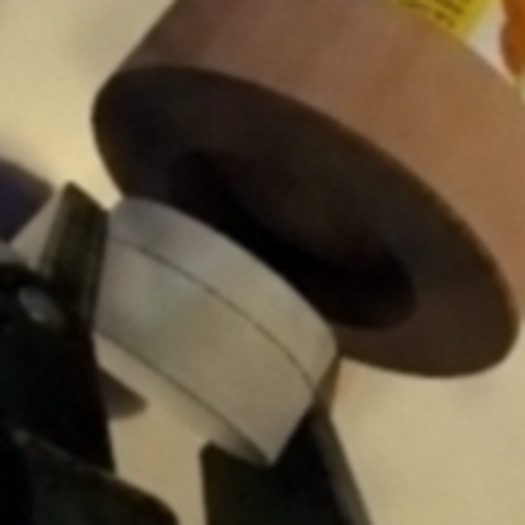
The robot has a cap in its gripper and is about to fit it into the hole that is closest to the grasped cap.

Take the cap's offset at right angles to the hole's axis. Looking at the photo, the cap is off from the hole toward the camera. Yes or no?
Yes
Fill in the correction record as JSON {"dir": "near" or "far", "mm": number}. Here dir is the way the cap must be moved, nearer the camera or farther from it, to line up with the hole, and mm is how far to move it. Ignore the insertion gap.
{"dir": "far", "mm": 3.0}
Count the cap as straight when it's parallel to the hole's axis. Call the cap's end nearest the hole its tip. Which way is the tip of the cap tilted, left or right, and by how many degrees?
Right, 1.6 degrees
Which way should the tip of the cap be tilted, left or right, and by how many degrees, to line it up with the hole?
Left, 1.6 degrees
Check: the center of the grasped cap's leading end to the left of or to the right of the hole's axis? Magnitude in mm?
left, 4.9 mm
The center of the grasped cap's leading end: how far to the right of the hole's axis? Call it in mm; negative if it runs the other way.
-4.9
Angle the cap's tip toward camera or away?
away
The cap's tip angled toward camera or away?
toward
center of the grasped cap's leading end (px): (222, 283)
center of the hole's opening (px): (284, 247)
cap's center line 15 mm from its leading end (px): (161, 370)
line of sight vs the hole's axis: 66.3°
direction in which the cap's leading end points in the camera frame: [0.54, -0.78, 0.31]
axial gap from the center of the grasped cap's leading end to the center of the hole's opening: 11.5 mm
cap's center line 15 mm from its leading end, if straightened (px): (164, 370)
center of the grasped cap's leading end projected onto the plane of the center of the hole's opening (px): (262, 223)
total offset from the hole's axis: 5.7 mm
